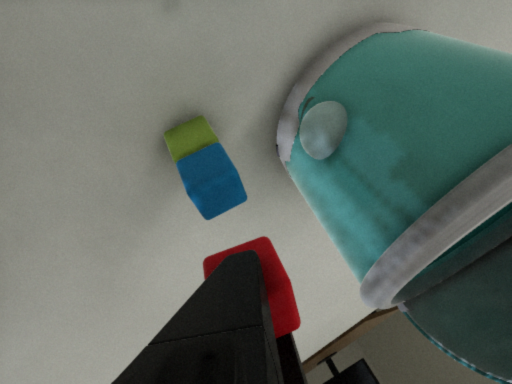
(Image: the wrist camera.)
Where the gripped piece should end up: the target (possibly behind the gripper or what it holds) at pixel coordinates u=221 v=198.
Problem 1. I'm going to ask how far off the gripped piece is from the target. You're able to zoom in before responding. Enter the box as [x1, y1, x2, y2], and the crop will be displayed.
[100, 140, 320, 360]
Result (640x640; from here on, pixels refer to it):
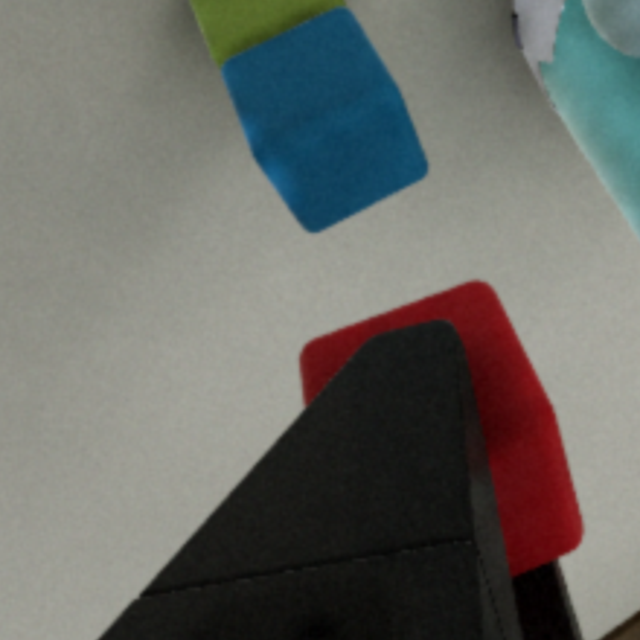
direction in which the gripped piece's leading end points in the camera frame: [-0.25, -0.45, 0.86]

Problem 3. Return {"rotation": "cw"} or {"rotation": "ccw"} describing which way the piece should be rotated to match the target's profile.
{"rotation": "ccw"}

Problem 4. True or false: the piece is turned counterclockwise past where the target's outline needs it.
False

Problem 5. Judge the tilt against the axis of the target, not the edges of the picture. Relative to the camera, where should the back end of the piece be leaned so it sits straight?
Away from the camera

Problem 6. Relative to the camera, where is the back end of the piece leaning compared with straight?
Toward the camera
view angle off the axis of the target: 50°
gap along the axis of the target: 38.2 mm
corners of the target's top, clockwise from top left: (257, 161), (398, 90), (433, 178), (312, 241)
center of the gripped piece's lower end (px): (414, 367)
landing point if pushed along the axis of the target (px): (325, 175)
